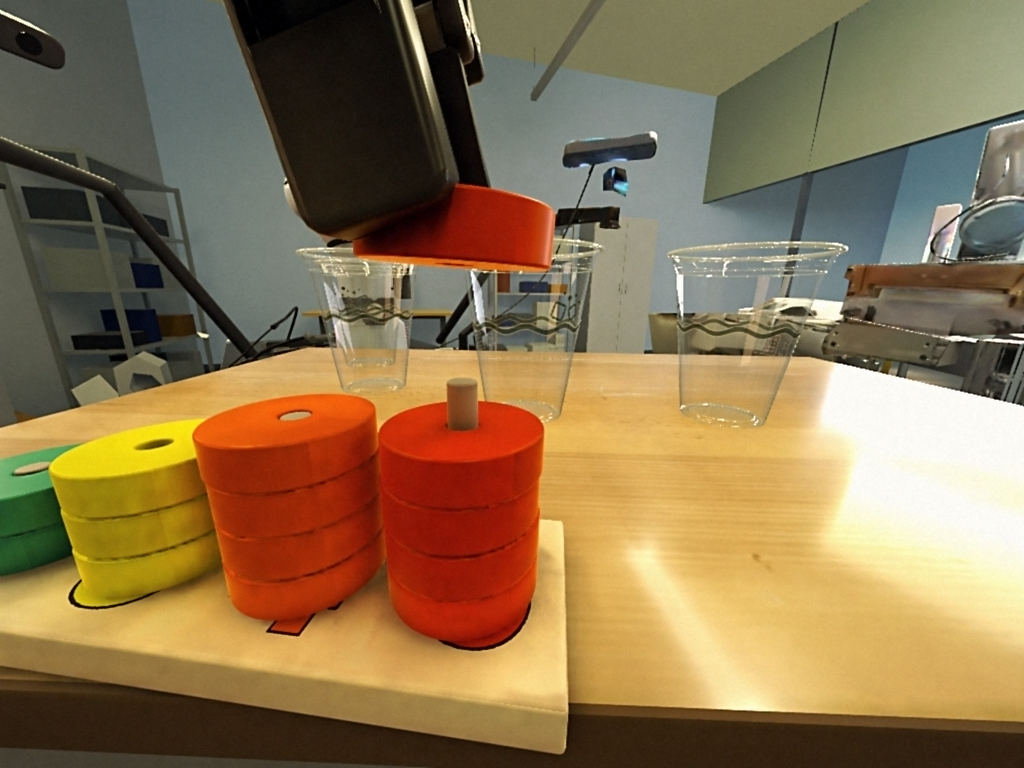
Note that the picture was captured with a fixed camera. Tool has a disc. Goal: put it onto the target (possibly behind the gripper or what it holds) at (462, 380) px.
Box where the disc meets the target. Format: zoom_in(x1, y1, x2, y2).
zoom_in(360, 170, 640, 450)
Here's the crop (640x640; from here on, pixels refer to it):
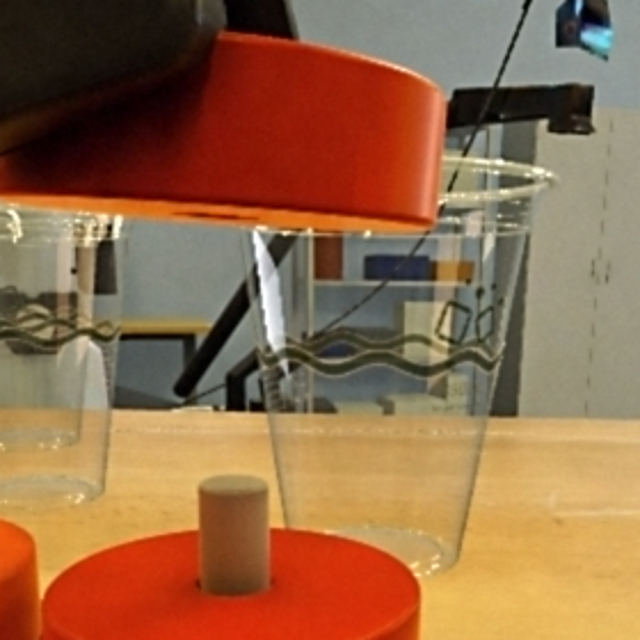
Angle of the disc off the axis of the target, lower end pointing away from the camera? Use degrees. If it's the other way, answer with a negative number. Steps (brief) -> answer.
If it were straight, the disc would be seen about 94° from end-on
It's seen about 92° from end-on
Its top leans 94 - 92 = 2° toward the camera, so its lower end points away from the camera
So: 2
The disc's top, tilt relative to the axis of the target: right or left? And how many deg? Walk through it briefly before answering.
Lower end at (220, 217)
10 mm back along its center line: (222, 89)
If it were straight, that would be at (217, 89)
The difference has a component of 5.4 px right
At about 12.3 px/mm, that's 5.4 / 12.3 = 0.4 mm
Its top leans asin(0.4 / 10) = 2° that way, so its lower end points left
So: 2° right
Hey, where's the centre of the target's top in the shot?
(233, 481)
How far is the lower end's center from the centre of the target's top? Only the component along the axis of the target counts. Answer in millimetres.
23.9 mm
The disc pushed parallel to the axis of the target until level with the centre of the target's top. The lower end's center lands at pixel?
(226, 488)
